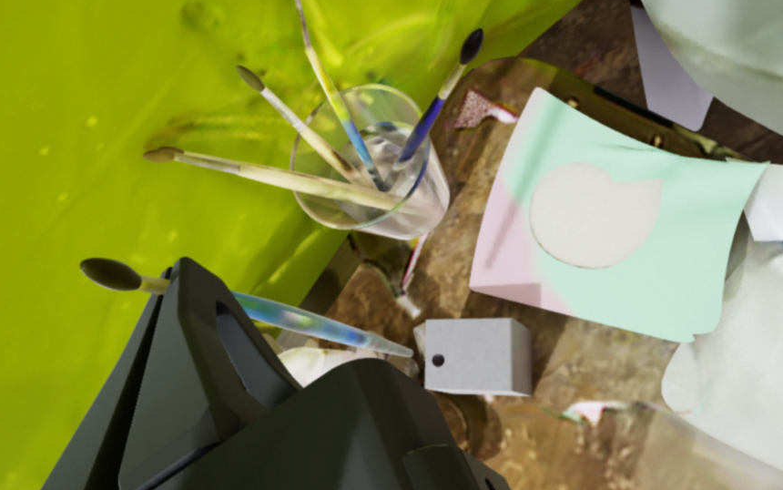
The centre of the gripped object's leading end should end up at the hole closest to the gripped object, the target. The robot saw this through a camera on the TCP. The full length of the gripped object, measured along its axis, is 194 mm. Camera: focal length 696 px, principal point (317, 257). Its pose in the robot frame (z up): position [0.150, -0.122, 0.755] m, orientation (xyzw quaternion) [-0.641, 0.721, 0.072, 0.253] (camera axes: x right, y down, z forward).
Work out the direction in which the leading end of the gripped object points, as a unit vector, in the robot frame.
[0.02, 0.02, -1.00]
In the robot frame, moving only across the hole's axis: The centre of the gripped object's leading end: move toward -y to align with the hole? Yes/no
Yes
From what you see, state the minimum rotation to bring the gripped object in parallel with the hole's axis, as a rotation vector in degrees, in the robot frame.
[-1, 1, 0]
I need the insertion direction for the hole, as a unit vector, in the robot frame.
[0.00, 0.00, -1.00]
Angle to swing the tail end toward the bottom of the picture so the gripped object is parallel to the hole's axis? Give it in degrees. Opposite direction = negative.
0
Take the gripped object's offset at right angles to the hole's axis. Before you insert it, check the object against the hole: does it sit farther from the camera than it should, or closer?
Farther
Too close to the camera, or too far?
Too far.
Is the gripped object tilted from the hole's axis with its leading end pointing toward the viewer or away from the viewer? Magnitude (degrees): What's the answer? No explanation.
Away, 1°
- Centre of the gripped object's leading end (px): (409, 353)
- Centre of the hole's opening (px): (438, 360)
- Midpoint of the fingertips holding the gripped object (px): (192, 275)
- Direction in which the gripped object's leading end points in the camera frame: [0.44, 0.21, 0.87]
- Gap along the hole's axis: 30.1 mm
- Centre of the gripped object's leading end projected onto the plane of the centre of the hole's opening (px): (431, 359)
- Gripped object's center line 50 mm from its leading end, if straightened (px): (363, 339)
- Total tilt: 1°
